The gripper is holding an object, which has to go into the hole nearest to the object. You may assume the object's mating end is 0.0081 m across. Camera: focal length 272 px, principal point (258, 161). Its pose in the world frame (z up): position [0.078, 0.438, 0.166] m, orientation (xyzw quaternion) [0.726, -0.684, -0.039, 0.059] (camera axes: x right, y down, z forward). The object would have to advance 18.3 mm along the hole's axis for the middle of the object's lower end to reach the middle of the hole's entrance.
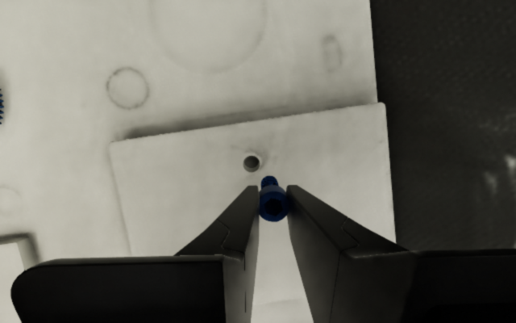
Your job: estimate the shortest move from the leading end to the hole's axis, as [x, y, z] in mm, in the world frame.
[6.2, 8.9, 0.0]

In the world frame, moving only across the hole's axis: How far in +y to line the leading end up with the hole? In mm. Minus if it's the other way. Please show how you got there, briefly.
Move right ≈ -8.5 mm, along [0.06, -1.00, 0.00]
Move down in the image ≈ -6.7 mm, along [-1.00, -0.06, 0.00]
y: -8.5 × -1.0 + -6.7 × -0.06 = 8.9 mm
Final answer: +8.9

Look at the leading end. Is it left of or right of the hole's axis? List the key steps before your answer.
Leading end at (269, 183), hole at (251, 164)
Gap along the axis ≈ 18.3 mm
Pushed straight in, it lands at (267, 176)
Its miss has a component of 15.5 px right
Scale that way ≈ 1.83 px/mm
Offset = 15.5 / 1.83 = 8.5 mm
Final answer: Right

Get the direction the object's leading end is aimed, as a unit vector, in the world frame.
[0.11, 0.00, -0.99]

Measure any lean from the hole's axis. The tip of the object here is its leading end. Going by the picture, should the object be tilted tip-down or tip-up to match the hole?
tip-down

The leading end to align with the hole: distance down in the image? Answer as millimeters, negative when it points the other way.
-6.7
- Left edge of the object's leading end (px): (260, 183)
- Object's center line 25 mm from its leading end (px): (273, 203)
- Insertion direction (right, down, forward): [-0.02, -0.14, 0.99]
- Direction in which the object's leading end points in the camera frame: [-0.02, -0.24, 0.97]
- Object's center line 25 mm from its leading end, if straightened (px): (273, 197)
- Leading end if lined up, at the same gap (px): (251, 169)
